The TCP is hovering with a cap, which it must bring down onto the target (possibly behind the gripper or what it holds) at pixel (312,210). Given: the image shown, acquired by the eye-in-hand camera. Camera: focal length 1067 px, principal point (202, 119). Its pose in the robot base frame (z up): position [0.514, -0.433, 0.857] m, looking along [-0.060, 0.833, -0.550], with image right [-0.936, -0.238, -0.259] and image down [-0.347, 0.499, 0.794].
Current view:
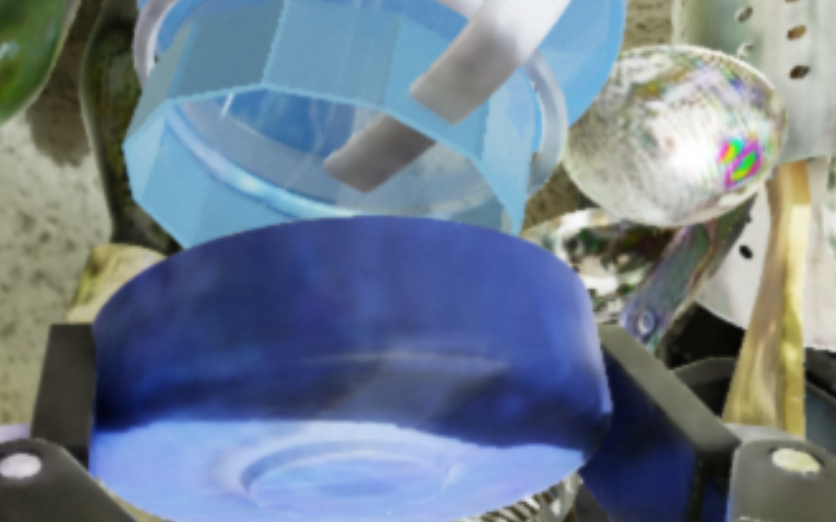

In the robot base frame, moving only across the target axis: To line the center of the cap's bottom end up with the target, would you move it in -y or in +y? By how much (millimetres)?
+y, 6.9 mm
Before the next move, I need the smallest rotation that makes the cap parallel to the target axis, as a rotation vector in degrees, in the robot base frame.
[-6, 15, 0]
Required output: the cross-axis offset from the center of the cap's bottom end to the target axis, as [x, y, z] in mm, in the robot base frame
[6.6, 6.9, 0.0]
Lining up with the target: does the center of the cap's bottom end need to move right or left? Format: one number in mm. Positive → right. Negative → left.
-8.1
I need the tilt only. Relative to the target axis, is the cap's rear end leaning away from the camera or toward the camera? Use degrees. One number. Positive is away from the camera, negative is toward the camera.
-2
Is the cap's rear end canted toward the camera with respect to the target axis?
yes
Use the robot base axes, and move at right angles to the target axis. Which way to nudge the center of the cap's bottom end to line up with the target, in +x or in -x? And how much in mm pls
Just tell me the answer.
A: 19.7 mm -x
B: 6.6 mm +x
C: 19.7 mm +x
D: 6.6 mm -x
B
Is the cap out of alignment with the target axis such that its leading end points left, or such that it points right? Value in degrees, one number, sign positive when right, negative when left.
-16
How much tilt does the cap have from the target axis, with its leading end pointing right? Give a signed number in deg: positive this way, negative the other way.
-16
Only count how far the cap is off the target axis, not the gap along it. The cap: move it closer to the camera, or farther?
Farther
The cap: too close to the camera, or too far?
Too close
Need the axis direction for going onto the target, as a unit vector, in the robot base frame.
[0.00, 0.00, -1.00]
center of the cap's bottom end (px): (337, 334)
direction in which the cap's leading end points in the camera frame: [-0.02, -0.80, 0.60]
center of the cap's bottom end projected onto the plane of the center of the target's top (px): (364, 206)
